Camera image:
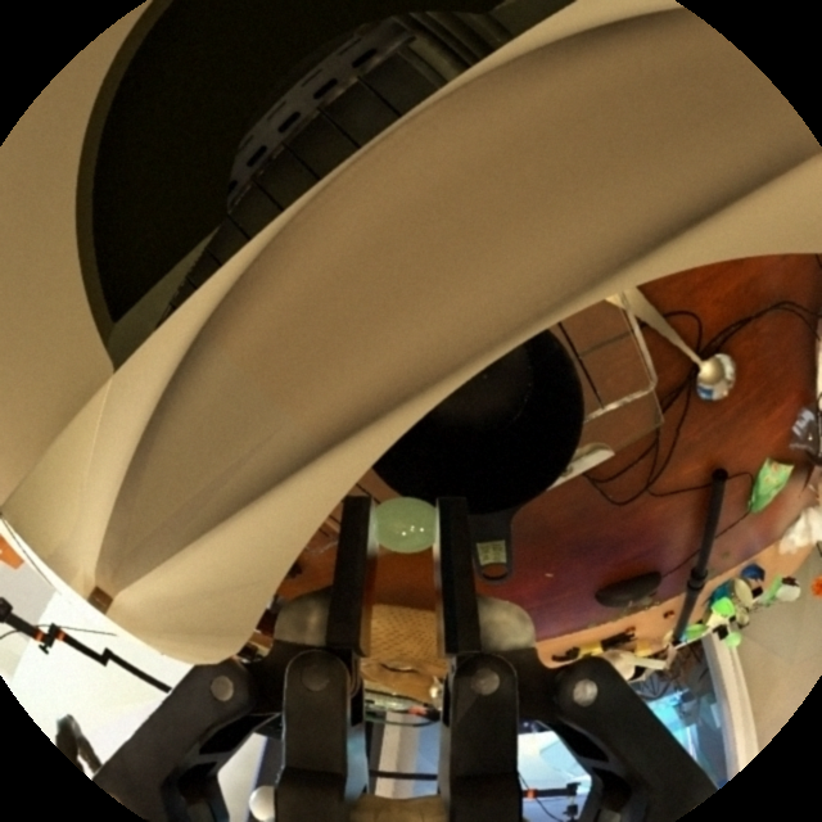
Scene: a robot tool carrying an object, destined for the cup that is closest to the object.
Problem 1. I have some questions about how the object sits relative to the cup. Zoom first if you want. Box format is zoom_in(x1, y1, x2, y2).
zoom_in(160, 120, 650, 610)
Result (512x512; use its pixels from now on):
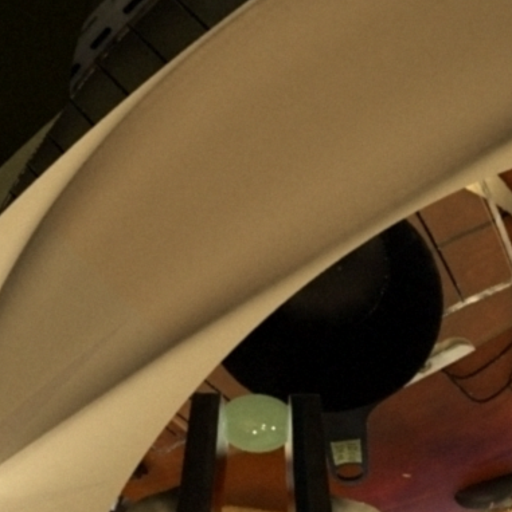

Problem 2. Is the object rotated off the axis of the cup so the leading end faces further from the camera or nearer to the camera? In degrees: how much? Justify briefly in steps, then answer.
Leading end at [257, 412]
10 mm back along its center line: [256, 444]
If it were straight, that would be at [252, 445]
The difference has a component of 0.4 px nearer to the camera
At about 2.29 px/mm, that's 0.4 / 2.29 = 0.2 mm
Its rear end leans asin(0.2 / 10) = 1° that way, so its leading end points further from the camera
=> 1° further

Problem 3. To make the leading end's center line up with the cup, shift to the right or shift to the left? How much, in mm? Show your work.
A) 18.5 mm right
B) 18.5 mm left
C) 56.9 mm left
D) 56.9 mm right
Leading end at [257, 412], cup at [324, 326]
Gap along the axis ≈ 37.2 mm
Pushed straight in, it lands at [269, 325]
Its miss has a component of 55.6 px to the left
Scale that way ≈ 3.01 px/mm
Offset = 55.6 / 3.01 = 18.5 mm
=> A

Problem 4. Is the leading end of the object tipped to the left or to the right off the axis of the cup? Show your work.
Leading end at [257, 412]
10 mm back along its center line: [256, 444]
If it were straight, that would be at [252, 445]
The difference has a component of 3.7 px to the right
At about 4.23 px/mm, that's 3.7 / 4.23 = 0.9 mm
Its rear end leans asin(0.9 / 10) = 5° that way, so its leading end points to the left
=> Left
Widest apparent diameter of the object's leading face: 69 px
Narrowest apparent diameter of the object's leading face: 43 px
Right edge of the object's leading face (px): [291, 412]
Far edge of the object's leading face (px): [258, 433]
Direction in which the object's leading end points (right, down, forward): [0.01, -0.54, 0.84]
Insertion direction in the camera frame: [0.10, -0.55, 0.83]
